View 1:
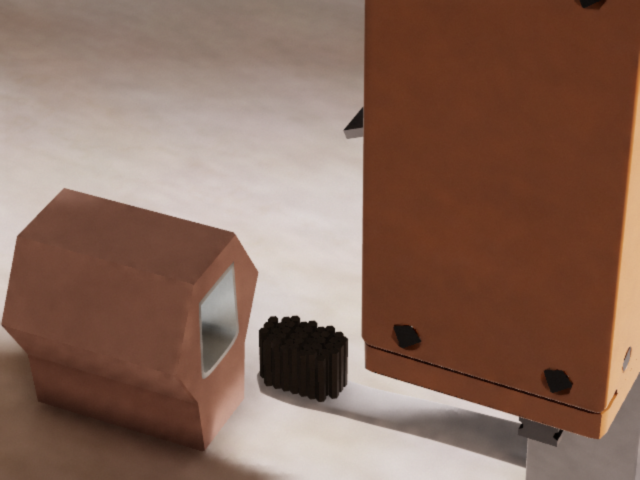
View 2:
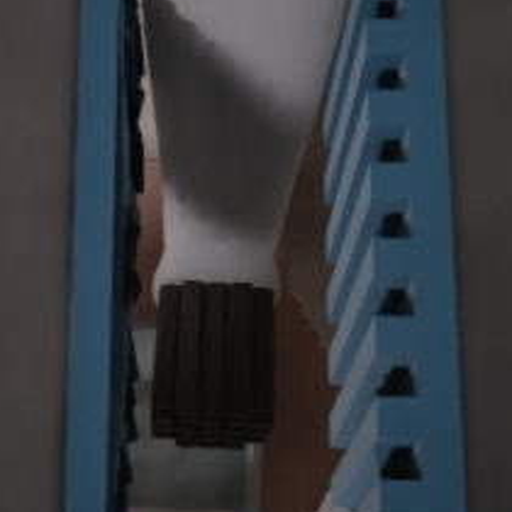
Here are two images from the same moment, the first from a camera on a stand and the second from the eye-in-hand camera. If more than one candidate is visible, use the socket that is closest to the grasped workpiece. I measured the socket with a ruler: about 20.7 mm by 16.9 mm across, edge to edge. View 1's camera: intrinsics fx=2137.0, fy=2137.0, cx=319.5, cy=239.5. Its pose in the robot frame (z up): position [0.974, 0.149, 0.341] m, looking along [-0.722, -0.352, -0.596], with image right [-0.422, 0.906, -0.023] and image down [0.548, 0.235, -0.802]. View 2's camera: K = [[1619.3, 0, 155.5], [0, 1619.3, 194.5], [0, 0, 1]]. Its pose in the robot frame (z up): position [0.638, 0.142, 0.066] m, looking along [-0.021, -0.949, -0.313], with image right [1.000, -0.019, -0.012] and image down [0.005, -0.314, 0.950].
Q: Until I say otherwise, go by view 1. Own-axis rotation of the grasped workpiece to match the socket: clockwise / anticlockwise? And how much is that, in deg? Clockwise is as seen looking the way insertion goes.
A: Anticlockwise, 1 degree

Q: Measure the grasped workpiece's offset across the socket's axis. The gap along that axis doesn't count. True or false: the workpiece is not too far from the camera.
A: True

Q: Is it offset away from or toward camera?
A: Toward

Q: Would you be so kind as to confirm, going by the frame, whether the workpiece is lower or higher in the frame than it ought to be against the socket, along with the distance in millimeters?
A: Lower, 4 mm

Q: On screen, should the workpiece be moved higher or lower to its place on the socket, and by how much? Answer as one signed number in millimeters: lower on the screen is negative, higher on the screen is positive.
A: +4 mm

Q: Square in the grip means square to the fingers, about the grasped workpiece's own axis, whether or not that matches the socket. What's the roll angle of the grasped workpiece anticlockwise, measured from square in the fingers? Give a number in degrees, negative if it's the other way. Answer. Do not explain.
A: -2

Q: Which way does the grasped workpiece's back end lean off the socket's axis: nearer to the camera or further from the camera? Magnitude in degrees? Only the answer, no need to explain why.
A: 0 degrees
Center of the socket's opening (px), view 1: (218, 321)
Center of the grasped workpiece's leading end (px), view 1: (260, 350)
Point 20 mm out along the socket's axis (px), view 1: (296, 343)
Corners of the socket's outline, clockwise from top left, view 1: (233, 266), (237, 335), (204, 377), (199, 307)
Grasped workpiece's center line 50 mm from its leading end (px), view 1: (462, 410)
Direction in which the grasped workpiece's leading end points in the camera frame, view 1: [-0.90, -0.25, 0.35]
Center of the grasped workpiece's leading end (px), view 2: (211, 375)
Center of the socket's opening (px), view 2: (183, 417)
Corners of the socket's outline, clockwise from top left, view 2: (112, 327), (257, 330), (256, 509), (107, 507)
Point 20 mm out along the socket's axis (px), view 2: (182, 381)
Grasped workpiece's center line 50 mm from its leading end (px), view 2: (225, 238)
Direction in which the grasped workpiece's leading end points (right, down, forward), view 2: [0.01, 0.32, 0.95]
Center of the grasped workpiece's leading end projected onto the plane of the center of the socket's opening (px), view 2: (209, 397)
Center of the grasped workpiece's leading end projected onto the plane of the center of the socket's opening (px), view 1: (213, 337)

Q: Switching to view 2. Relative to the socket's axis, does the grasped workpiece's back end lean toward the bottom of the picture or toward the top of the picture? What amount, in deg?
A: 0 degrees
